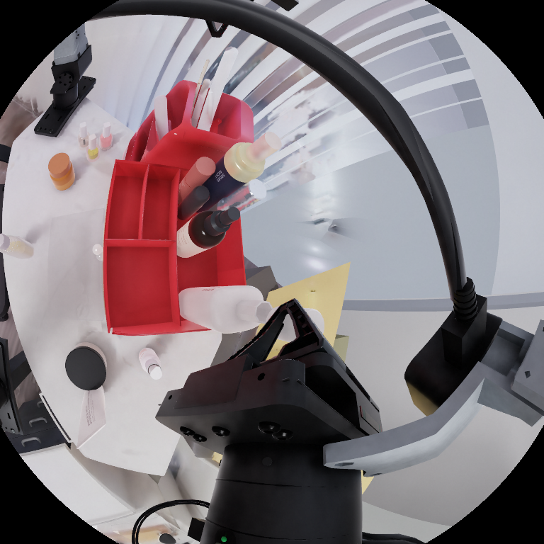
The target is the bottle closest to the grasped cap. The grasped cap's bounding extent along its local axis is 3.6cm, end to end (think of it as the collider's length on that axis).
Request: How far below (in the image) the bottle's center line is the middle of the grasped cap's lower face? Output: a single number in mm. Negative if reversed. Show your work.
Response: Leading end at [280, 322], bottle at [264, 312]
Gap along the axis ≈ 21.8 mm
Pushed straight on, it lands at [262, 319]
Its miss has a component of 7.8 px down in the image
Scale that way ≈ 1.16 px/mm
Offset = 7.8 / 1.16 = 6.7 mm
Answer: 6.7

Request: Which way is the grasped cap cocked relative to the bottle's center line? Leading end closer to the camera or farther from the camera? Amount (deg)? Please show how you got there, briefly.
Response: Leading end at [280, 322]
10 mm back along its center line: [287, 324]
If it were straight, that would be at [289, 323]
The difference has a component of 1.1 px closer to the camera
At about 0.95 px/mm, that's 1.1 / 0.95 = 1.2 mm
Its rear end leans asin(1.2 / 10) = 7° that way, so its leading end points farther from the camera
Answer: 7° farther
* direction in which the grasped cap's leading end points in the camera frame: [-0.55, 0.09, 0.83]
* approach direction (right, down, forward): [-0.64, 0.07, 0.76]
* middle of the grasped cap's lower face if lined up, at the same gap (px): [281, 314]
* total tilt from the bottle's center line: 7°
